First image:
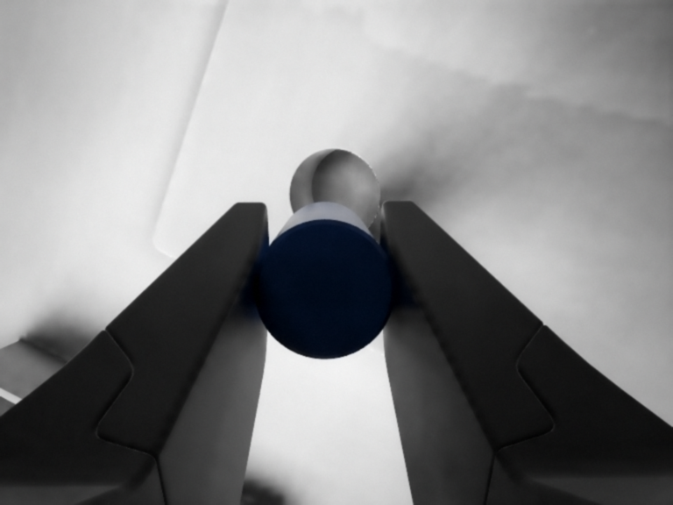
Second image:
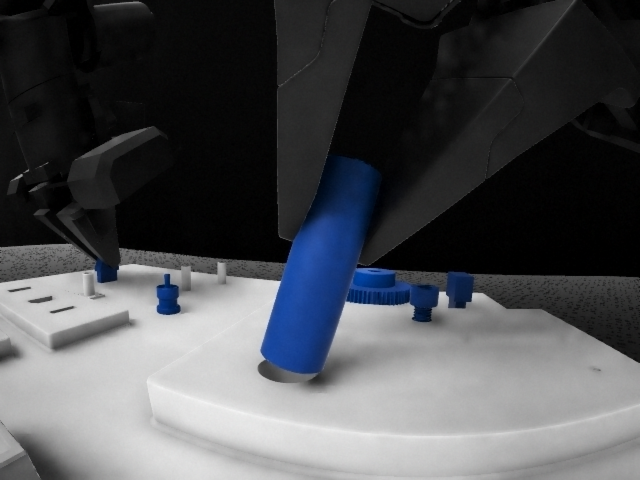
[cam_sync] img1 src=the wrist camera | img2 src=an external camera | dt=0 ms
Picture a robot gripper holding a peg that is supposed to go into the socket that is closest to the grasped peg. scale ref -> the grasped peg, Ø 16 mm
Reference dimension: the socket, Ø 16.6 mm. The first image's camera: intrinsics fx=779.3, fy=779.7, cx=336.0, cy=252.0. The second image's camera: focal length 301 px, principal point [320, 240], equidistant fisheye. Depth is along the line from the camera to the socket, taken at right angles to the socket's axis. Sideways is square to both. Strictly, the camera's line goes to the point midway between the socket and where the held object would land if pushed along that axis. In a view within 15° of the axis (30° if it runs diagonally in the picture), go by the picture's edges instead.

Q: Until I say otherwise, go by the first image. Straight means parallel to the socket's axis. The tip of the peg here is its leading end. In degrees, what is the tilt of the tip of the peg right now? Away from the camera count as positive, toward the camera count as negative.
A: +16°

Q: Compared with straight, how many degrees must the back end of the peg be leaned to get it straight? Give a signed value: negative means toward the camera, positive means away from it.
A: +16°

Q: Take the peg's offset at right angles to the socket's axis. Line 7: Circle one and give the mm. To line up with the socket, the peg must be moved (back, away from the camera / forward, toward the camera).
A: Forward, toward the camera, 3.7 mm

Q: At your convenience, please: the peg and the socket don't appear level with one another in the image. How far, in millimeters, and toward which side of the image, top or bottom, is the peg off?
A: Toward the bottom, 7.5 mm

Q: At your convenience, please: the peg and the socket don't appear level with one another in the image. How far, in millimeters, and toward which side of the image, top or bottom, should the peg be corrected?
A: Toward the top, 7.5 mm
